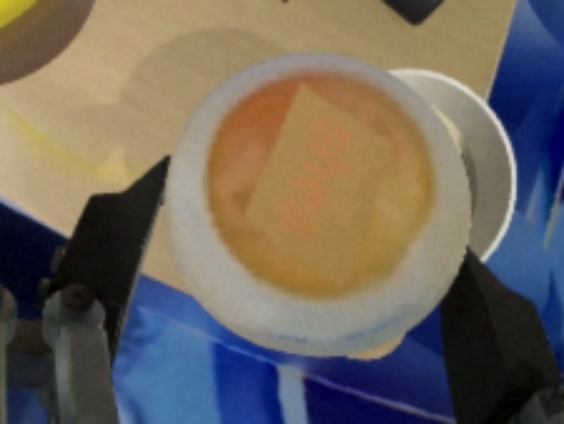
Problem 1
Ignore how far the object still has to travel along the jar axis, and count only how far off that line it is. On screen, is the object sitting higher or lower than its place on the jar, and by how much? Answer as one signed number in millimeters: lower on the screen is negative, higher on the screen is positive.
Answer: -1.2 mm
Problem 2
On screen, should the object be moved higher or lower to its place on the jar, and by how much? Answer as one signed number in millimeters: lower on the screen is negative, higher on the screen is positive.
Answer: +1.2 mm
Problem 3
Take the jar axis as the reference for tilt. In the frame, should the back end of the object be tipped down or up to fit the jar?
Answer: down
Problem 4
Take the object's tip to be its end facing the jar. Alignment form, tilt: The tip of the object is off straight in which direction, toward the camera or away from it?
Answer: The tip is off straight by 4° toward the camera.
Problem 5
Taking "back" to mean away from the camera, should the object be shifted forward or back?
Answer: back
